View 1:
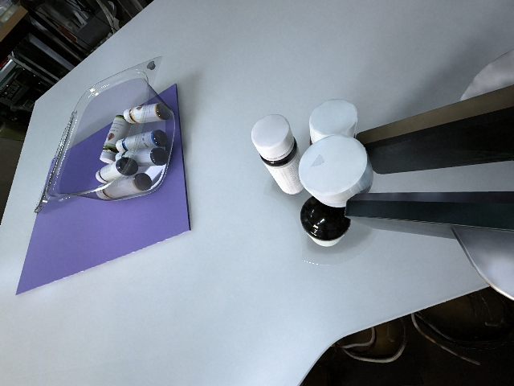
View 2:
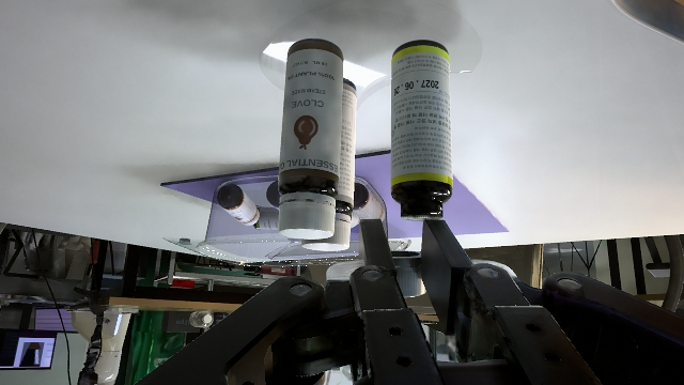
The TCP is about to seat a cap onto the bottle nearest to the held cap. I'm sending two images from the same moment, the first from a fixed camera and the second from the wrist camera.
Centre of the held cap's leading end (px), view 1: (339, 179)
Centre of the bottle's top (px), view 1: (324, 211)
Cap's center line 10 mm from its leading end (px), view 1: (332, 168)
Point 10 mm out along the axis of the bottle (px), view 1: (323, 206)
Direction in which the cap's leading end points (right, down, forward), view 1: [0.59, 0.30, 0.75]
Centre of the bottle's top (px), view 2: (421, 217)
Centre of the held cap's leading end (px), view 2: (397, 253)
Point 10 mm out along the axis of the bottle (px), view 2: (421, 243)
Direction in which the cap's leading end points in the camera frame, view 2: [0.00, -1.00, -0.01]
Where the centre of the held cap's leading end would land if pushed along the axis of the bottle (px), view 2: (397, 213)
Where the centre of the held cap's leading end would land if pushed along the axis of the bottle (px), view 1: (337, 191)
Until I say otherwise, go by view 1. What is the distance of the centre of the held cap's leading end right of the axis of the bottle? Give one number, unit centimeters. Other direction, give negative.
0.5
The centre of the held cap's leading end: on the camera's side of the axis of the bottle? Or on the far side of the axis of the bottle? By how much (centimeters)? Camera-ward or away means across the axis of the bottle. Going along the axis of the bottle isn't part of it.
Far side, 1.0 cm
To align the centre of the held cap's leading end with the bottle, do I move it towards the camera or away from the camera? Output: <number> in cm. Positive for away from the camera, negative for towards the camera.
-1.0
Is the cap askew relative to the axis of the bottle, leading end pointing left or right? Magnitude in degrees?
Right, 16°
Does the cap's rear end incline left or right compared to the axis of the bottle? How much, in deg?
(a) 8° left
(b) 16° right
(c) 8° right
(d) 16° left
d
